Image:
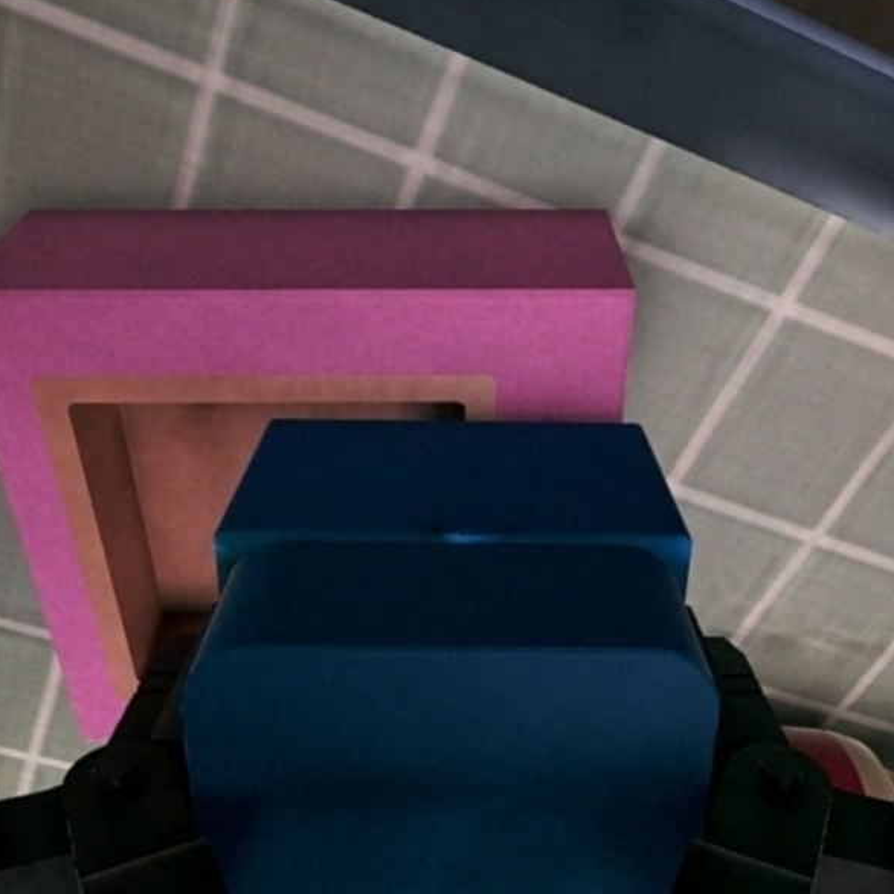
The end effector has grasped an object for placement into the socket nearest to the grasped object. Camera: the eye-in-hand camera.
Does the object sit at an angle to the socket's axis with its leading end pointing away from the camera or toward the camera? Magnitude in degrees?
Away, 10°

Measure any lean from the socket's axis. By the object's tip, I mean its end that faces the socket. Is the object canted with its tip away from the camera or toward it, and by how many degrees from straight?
Tip away from the camera, 10°

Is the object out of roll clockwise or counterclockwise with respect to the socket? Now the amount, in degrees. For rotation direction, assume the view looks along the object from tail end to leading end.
Clockwise, 1°

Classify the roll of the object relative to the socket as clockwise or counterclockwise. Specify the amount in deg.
Clockwise, 1°

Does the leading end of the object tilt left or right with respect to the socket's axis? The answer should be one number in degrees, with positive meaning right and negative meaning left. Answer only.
+1
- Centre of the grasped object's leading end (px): [454, 581]
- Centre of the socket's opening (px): [286, 555]
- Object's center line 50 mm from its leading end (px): [451, 788]
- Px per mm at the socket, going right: 5.5
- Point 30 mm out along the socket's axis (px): [256, 680]
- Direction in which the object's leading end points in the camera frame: [-0.02, -0.37, 0.93]
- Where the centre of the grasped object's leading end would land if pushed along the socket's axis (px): [454, 558]
